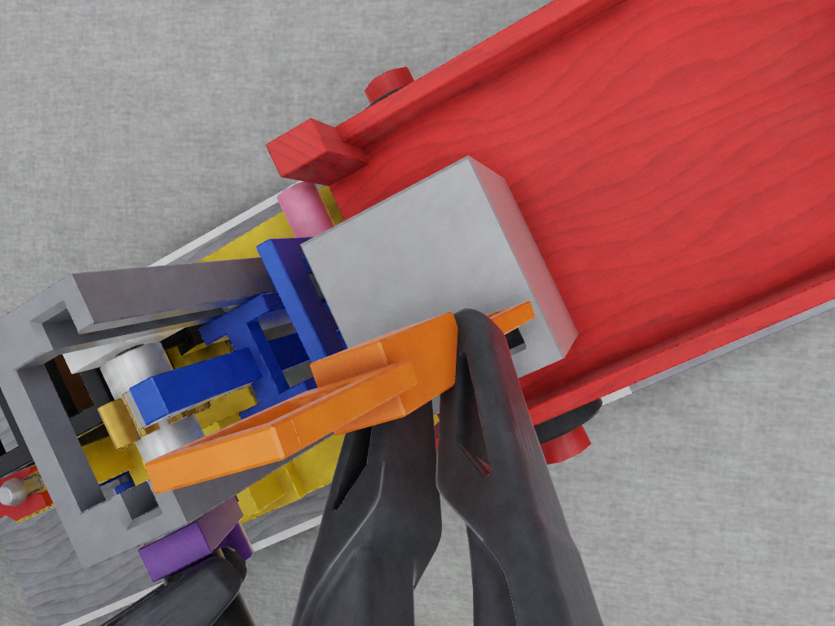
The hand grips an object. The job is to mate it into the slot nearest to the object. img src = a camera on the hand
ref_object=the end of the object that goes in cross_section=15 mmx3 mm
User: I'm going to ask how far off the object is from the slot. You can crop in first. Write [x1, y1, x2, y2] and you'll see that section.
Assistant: [350, 220, 640, 510]
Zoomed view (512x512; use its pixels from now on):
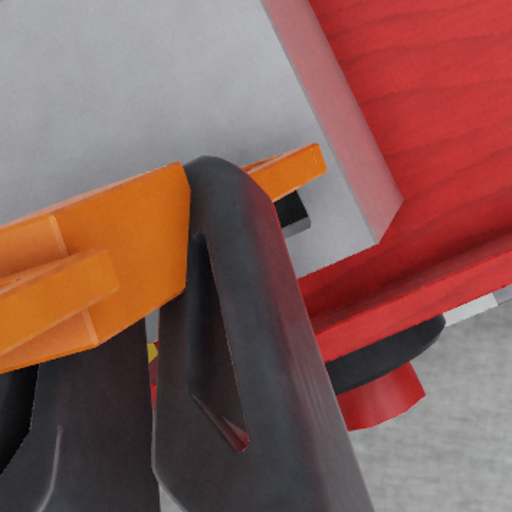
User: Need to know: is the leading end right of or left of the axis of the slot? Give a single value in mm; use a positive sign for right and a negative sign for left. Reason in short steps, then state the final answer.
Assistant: Leading end at [251, 179], slot at [226, 237]
Gap along the axis ≈ 9.2 mm
Pushed straight in, it lands at [266, 172]
Its miss has a component of 39.4 px right
Scale that way ≈ 9.71 px/mm
Offset = 39.4 / 9.71 = 4.1 mm
Answer: 4.1
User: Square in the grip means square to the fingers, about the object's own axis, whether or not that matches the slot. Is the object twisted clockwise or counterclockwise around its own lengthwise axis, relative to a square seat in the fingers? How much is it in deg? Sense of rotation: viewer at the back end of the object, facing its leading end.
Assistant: 1 deg clockwise
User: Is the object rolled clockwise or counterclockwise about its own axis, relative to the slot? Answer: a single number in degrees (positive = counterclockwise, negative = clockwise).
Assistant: -6
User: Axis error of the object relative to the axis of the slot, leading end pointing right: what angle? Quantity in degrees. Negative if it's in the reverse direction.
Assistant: 10
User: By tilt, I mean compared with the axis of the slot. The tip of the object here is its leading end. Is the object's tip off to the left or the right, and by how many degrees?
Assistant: The right, 10°
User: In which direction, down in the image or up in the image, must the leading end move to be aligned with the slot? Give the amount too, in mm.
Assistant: 6.8 mm down
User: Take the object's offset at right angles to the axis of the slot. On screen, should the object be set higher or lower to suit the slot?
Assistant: lower
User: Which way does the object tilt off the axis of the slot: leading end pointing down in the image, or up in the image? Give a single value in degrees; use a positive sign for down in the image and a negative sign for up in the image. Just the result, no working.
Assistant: -5
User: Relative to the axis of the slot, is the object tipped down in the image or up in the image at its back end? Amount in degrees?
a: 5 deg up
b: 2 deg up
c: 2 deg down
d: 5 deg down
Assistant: d
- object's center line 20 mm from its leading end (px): [172, 219]
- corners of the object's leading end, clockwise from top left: [178, 187], [318, 141], [329, 171], [188, 216]
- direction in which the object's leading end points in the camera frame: [0.41, -0.15, 0.90]
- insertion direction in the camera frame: [0.25, -0.07, 0.96]
